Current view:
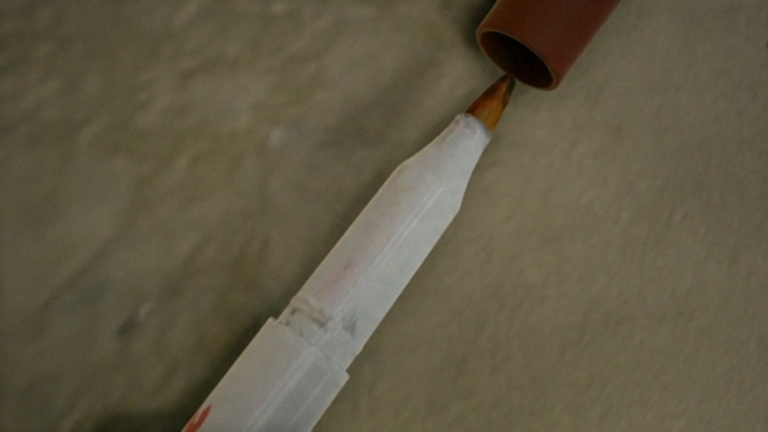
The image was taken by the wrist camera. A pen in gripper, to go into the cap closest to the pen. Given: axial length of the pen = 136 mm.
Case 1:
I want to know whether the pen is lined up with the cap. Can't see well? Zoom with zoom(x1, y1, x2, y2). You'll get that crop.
zoom(300, 0, 650, 350)
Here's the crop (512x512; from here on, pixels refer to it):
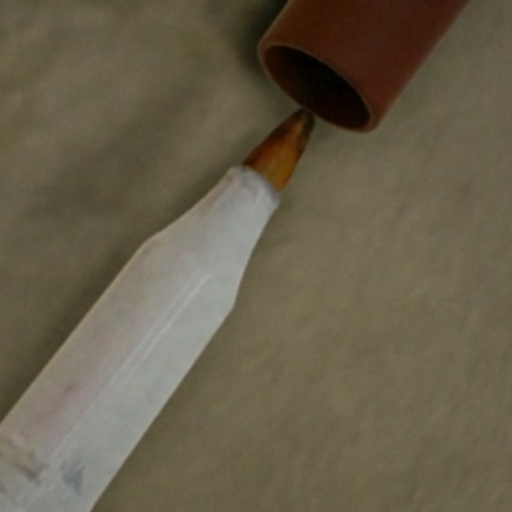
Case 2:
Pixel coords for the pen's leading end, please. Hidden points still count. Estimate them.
(310, 111)
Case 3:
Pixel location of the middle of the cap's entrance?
(316, 87)
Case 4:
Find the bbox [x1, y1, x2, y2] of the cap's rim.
[264, 44, 369, 128]
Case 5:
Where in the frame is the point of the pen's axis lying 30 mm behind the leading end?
(70, 432)
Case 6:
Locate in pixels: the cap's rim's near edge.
(330, 67)
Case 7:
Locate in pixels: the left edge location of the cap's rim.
(265, 50)
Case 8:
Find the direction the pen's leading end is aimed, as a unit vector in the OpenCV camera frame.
[0.59, -0.78, 0.23]
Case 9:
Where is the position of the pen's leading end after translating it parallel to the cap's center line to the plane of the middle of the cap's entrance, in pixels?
(321, 95)
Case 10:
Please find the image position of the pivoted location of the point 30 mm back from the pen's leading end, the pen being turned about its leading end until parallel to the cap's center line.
(71, 436)
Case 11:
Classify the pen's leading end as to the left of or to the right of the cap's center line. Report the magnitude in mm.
right, 1 mm
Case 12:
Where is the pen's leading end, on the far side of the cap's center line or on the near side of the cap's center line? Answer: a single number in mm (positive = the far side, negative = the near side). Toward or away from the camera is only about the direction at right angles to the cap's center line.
1
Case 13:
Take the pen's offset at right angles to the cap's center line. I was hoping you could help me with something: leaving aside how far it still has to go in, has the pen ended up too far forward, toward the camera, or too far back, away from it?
back
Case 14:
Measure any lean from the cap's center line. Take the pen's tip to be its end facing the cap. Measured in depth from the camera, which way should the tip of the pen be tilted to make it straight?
Toward the camera
